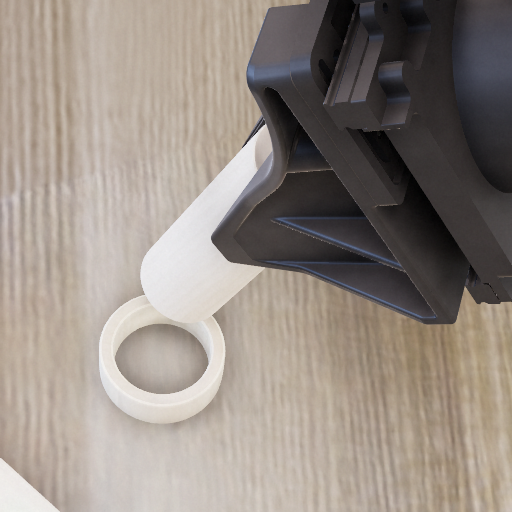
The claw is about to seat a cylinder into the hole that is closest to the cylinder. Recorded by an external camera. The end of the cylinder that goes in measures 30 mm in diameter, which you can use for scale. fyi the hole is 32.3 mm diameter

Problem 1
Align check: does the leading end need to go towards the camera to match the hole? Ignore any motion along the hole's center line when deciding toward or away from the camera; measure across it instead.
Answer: yes
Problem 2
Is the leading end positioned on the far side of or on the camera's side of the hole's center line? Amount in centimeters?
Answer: far side, 1.8 cm
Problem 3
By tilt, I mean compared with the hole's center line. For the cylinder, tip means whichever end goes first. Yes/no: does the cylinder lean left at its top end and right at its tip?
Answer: no
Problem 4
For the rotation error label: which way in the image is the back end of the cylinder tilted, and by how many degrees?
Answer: Right, 19.7°
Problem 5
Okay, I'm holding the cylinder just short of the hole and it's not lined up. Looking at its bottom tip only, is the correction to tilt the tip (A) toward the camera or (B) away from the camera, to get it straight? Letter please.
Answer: A
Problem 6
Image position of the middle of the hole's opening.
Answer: [162, 347]
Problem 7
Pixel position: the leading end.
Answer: [183, 280]
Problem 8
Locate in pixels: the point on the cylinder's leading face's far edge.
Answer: [186, 239]
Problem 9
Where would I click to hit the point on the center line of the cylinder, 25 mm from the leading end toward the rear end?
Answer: [211, 252]
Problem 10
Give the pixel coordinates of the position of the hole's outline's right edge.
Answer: [212, 350]
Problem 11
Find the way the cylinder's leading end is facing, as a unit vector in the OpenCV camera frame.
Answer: [-0.41, 0.37, 0.84]
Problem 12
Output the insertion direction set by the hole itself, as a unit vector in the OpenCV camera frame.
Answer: [-0.08, 0.49, 0.87]
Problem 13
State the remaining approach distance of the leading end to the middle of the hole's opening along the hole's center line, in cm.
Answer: 1.4 cm
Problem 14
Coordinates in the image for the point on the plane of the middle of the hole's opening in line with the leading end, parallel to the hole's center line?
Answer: [181, 299]
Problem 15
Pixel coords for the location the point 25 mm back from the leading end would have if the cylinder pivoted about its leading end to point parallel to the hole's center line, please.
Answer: [185, 242]
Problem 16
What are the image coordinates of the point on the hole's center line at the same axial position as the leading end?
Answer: [163, 329]
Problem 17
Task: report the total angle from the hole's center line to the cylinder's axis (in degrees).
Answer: 20.2 degrees
